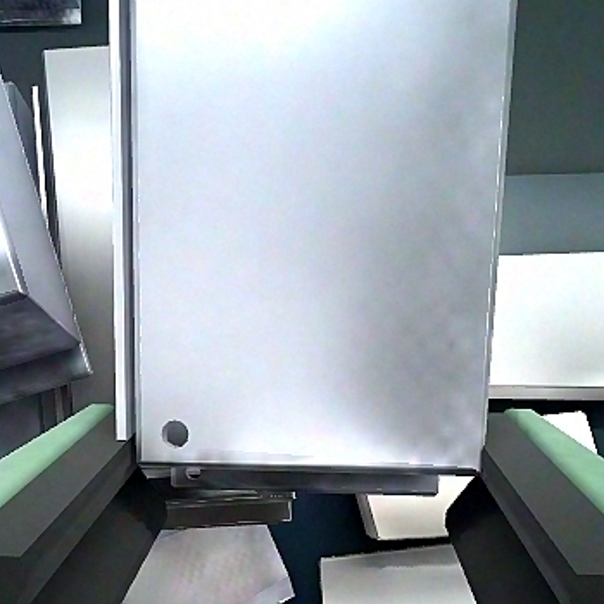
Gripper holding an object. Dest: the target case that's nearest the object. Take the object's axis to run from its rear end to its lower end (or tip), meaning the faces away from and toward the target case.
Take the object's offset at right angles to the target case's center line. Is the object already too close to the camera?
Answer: Yes
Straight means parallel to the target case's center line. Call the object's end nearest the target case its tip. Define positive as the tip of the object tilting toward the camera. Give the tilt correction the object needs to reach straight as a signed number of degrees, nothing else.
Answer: 8.5
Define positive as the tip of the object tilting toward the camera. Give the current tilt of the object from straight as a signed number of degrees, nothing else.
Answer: -8.5
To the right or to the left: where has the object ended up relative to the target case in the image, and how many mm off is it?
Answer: To the right, 30.9 mm
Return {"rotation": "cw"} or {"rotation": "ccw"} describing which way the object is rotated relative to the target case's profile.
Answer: {"rotation": "cw"}
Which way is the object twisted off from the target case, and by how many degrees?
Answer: Clockwise, 6.4°
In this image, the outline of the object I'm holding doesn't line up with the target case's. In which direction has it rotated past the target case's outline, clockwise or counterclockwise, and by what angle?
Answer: Clockwise, 6.4°.
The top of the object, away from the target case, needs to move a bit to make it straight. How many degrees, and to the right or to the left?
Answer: 6.8° to the right
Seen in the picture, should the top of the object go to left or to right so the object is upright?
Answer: right
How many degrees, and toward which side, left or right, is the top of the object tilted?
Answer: 6.8 degrees, left
